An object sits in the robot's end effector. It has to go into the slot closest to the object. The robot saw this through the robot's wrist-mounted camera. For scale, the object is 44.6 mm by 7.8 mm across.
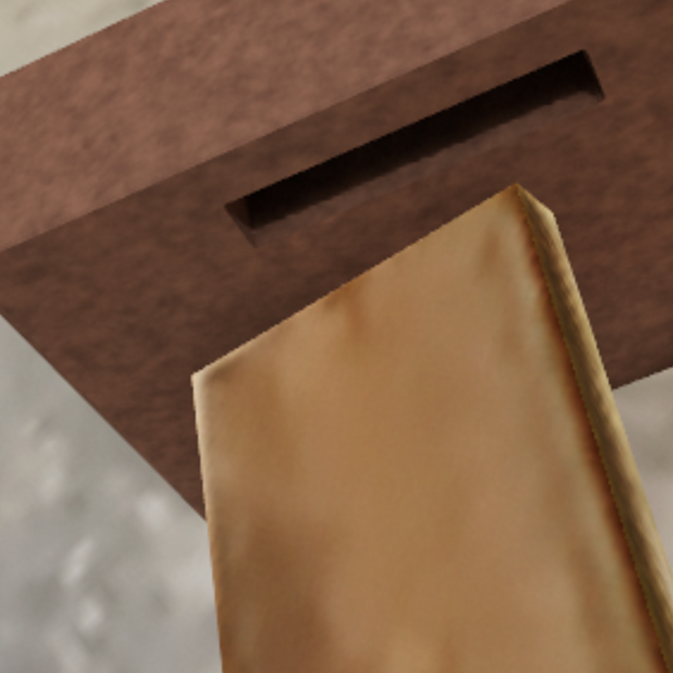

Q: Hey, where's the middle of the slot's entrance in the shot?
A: x=413, y=153
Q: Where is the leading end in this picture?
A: x=363, y=294
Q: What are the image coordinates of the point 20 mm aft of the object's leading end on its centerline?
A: x=395, y=453
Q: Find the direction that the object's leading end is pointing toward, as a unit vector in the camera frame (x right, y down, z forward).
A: [-0.12, -0.69, 0.71]
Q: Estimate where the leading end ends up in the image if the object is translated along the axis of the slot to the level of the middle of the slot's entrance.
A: x=336, y=183
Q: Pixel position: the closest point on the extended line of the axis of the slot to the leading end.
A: x=447, y=262
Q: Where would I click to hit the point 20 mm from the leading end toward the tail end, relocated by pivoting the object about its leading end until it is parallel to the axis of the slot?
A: x=400, y=447
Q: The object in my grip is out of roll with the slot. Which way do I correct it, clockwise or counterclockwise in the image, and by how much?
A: Clockwise, by 16°.
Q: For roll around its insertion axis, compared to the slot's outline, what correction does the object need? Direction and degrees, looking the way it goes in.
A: Clockwise 16°
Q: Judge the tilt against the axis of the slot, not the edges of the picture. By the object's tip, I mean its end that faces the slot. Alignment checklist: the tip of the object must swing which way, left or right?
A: left
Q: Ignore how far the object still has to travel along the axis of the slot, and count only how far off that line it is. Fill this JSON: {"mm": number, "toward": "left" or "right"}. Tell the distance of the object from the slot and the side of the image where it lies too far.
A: {"mm": 9.7, "toward": "left"}
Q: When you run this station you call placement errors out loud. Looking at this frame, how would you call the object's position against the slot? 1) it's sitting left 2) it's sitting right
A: 1
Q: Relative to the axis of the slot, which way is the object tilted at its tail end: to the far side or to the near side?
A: far side
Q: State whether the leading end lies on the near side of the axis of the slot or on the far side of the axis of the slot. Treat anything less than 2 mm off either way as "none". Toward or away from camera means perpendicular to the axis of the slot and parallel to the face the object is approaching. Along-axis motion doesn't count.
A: none
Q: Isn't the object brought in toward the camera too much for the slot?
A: No
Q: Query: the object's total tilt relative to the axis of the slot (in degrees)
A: 3°
